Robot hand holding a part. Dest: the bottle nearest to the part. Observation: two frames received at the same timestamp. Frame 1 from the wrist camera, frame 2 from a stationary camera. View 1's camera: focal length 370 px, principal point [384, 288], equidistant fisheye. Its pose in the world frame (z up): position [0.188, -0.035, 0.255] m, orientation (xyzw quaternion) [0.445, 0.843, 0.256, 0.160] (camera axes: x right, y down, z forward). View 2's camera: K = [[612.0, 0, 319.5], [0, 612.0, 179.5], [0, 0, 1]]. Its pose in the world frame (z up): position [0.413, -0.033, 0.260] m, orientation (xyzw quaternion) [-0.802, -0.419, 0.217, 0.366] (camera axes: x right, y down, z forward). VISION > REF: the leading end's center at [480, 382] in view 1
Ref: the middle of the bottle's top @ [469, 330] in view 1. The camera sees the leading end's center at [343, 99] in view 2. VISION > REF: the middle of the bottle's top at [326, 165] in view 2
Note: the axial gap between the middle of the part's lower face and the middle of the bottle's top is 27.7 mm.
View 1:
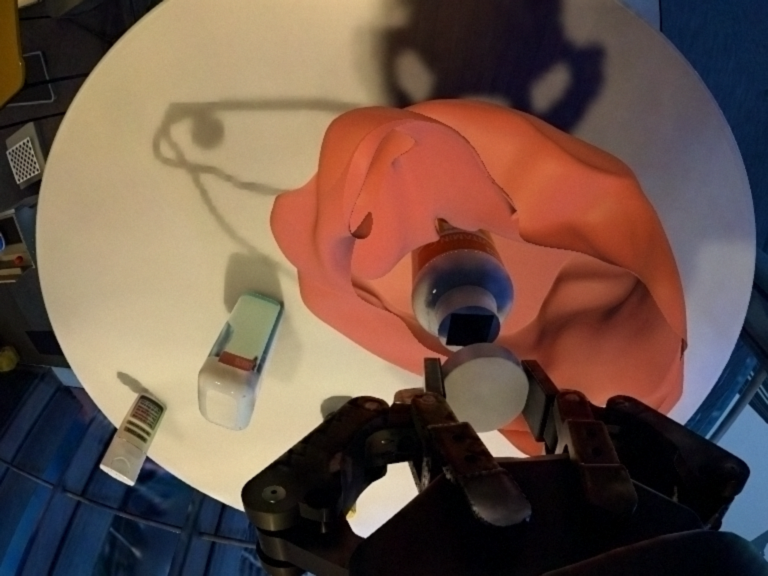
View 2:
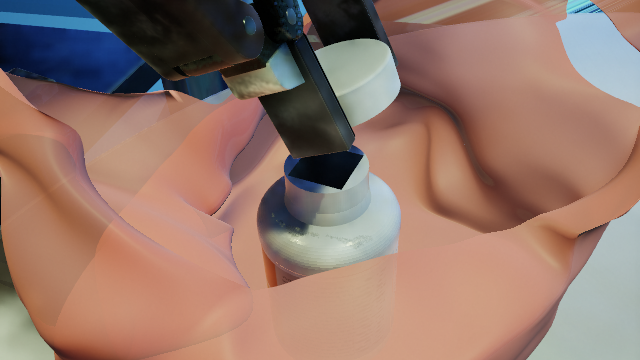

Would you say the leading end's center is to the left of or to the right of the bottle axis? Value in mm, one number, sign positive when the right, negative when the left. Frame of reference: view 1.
0
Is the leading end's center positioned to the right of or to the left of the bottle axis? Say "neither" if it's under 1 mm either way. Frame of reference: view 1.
neither
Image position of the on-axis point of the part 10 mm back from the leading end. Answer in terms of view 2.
[333, 73]
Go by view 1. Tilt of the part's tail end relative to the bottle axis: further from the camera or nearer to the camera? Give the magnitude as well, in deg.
nearer, 17.7 degrees
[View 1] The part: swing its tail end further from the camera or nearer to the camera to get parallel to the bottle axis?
further
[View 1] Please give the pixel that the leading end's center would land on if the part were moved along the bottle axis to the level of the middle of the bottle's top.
[472, 340]
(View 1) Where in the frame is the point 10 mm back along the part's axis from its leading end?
[483, 394]
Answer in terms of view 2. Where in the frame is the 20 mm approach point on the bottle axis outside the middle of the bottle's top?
[324, 119]
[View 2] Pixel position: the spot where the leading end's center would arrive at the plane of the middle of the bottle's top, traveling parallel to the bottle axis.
[344, 165]
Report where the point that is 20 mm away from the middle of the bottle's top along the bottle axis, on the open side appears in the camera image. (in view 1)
[475, 360]
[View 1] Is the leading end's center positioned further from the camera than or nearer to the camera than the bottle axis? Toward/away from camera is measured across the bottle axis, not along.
further
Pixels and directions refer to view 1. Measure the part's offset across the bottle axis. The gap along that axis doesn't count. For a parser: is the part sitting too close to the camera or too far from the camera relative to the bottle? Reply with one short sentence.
It is too far from the camera.
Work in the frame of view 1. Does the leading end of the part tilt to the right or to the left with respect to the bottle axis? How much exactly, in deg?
left, 3.0 degrees
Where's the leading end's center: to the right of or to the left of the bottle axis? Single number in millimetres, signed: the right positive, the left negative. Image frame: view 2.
7
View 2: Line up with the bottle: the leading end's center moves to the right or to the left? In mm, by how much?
left, 7 mm
